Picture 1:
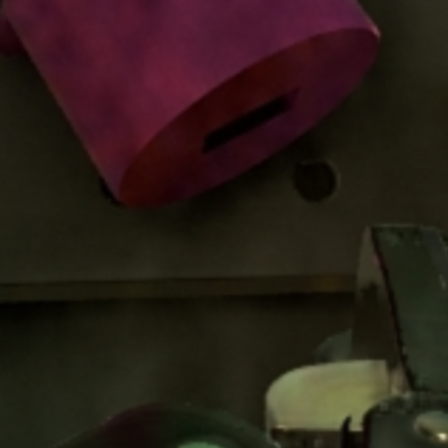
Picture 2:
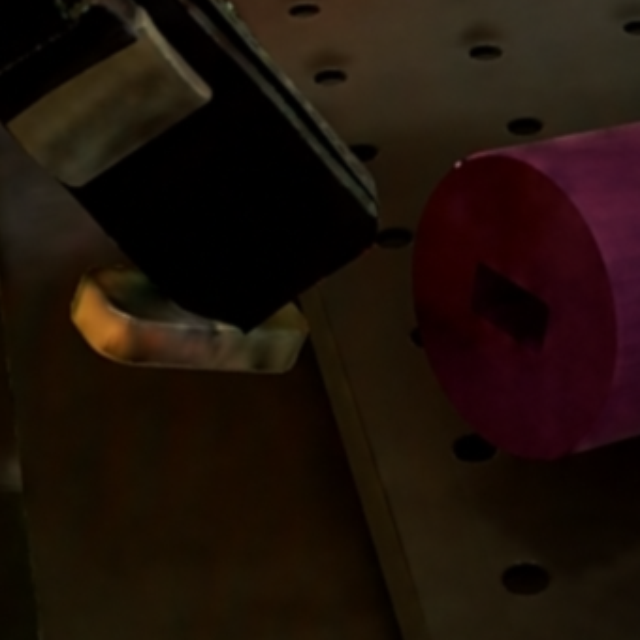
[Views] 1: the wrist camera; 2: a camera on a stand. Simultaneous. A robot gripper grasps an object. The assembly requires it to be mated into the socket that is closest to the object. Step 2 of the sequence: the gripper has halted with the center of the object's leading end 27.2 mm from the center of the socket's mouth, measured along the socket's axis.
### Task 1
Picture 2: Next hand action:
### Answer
Swing the object's back end 14° toward the bottom of the picture and 4° to the far side, pivoting on its leading end. Twist it 8° counterclockwise, as seen from its back end. Shift the object 4 mm toward the bottom of the picture and 4 mm to the near side. Then push it straight in.
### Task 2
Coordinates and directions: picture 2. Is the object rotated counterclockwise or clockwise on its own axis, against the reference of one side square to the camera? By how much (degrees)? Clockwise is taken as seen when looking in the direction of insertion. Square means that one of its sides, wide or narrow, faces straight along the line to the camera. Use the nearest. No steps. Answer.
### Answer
Clockwise, 31°
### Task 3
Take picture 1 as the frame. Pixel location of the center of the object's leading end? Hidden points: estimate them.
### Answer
(341, 342)
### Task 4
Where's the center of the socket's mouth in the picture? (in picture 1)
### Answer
(250, 120)
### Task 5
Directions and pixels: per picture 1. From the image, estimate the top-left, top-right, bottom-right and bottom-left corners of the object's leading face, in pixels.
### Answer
(305, 344), (384, 313), (375, 339), (298, 371)
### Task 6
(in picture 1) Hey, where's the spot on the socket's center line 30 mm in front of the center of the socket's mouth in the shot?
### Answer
(394, 343)
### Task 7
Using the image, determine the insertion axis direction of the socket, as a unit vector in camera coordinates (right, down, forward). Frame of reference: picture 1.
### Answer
[-0.50, -0.79, 0.35]
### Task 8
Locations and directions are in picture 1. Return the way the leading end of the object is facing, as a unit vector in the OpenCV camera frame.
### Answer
[-0.44, -0.70, 0.57]
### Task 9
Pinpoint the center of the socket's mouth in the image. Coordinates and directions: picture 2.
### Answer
(508, 307)
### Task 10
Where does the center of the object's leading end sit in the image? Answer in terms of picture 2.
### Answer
(288, 326)
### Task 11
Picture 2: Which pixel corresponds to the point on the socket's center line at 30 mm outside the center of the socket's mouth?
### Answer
(294, 358)
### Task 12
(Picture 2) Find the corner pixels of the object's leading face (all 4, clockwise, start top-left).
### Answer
(275, 281), (319, 331), (300, 372), (258, 321)
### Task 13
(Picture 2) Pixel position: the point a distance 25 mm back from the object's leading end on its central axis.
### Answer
(92, 312)
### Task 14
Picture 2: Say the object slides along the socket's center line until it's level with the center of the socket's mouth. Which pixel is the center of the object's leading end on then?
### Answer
(480, 282)
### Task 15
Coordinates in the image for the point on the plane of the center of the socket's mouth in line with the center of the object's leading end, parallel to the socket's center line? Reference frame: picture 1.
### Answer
(212, 138)
